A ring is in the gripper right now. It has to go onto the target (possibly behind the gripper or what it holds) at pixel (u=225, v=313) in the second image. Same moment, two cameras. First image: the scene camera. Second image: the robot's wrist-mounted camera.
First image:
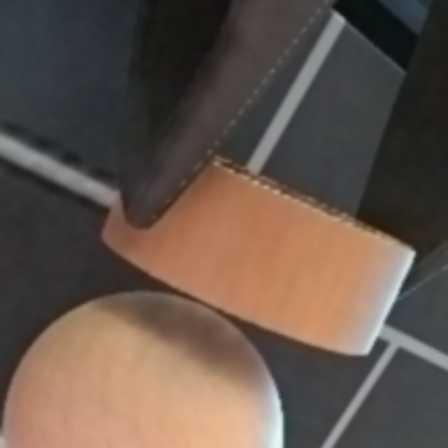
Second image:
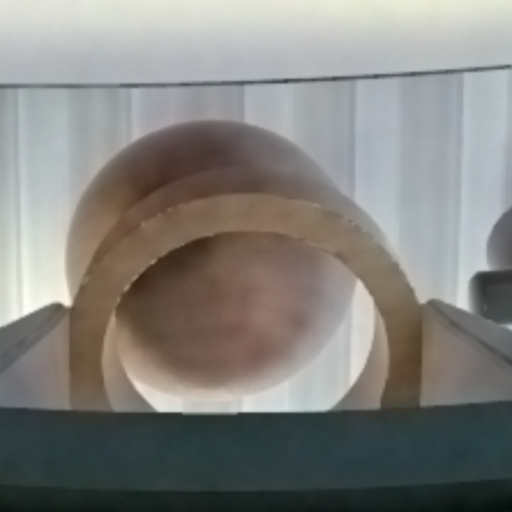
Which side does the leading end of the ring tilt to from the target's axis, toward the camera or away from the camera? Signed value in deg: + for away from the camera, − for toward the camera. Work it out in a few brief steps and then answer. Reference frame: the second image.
If it were straight, the ring would be seen about 24° from end-on
It's seen about 18° from end-on
Its tail end leans 24 - 18 = 6° toward the camera, so its leading end points away from the camera
Answer: 6

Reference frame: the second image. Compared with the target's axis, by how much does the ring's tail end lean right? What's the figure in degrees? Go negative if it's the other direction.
-4

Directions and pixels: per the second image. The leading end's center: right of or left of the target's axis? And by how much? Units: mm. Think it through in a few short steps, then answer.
Leading end at [244, 323], target at [225, 313]
Gap along the axis ≈ 4.4 mm
Pushed straight on, it lands at [240, 310]
Its miss has a component of 14.8 px right
Scale that way ≈ 7.99 px/mm
Offset = 14.8 / 7.99 = 1.9 mm
Answer: Right, 1.9 mm
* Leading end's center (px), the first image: [238, 292]
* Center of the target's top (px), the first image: [214, 315]
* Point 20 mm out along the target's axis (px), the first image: [287, 190]
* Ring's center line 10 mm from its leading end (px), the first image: [266, 226]
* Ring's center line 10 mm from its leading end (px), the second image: [245, 349]
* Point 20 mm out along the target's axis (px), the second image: [243, 377]
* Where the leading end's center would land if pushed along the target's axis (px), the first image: [222, 318]
